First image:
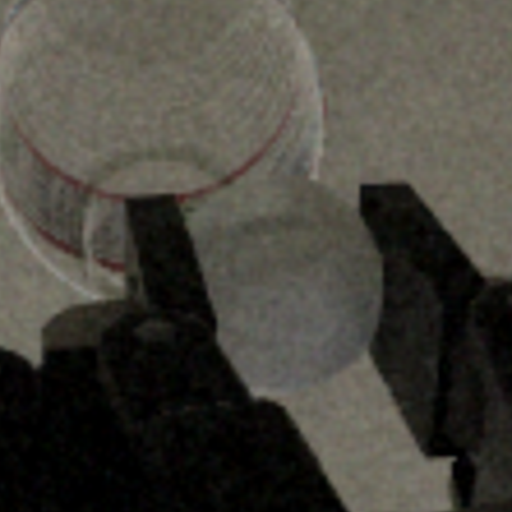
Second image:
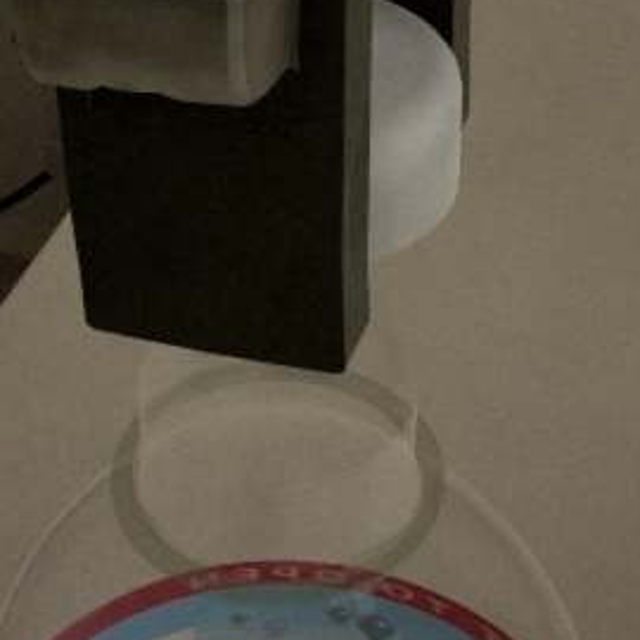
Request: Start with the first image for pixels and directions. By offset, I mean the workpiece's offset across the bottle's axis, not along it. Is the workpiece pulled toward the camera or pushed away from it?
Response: pulled

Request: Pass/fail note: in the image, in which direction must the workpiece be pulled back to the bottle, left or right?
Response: Left

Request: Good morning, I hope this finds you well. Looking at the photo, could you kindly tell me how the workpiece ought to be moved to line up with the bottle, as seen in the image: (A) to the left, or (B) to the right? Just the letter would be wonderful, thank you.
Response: A

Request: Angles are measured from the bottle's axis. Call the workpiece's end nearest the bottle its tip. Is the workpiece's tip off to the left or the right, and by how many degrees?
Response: The left, 5°
